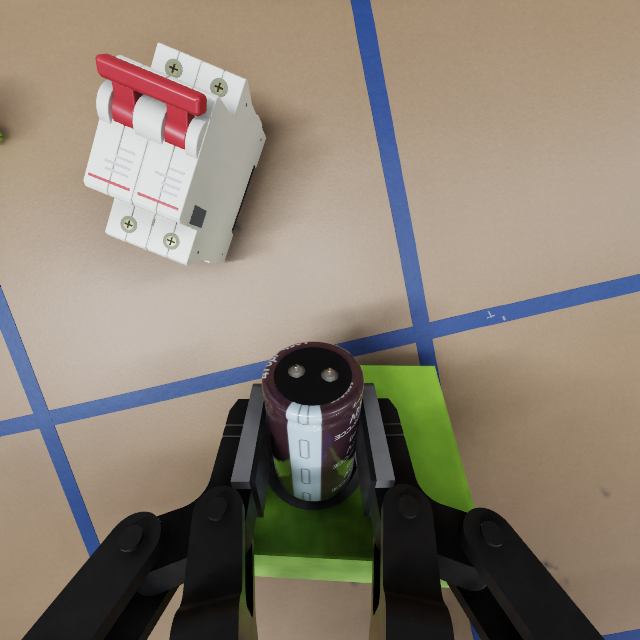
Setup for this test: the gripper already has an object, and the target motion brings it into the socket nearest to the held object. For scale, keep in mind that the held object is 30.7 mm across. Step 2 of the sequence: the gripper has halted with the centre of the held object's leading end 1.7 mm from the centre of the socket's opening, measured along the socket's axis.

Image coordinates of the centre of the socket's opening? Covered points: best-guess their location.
(314, 451)
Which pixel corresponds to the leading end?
(314, 461)
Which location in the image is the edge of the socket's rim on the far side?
(309, 413)
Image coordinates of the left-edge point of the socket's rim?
(271, 458)
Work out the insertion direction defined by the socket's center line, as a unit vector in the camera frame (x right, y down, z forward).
[0.05, 0.74, 0.67]
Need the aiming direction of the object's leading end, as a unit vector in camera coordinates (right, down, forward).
[-0.01, 0.80, 0.60]
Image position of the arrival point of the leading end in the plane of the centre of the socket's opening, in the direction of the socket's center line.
(314, 463)
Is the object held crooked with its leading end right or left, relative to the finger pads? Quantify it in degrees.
0 deg
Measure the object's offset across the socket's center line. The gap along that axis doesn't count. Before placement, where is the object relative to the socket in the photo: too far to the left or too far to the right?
It's too far to the left.
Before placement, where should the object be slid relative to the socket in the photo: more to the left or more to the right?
It should be slid more to the right.
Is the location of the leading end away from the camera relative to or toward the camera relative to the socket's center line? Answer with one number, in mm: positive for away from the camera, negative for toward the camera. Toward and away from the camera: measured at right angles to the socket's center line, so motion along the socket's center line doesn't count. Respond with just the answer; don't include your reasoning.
-4.6
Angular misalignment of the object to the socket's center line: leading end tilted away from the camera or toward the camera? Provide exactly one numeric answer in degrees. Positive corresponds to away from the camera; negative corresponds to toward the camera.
-4
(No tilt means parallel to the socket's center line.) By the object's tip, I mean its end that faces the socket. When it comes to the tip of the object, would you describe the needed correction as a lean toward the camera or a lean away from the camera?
Away
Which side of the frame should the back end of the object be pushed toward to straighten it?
Left
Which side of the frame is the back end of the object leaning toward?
Right
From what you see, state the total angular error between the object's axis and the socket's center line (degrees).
6 deg
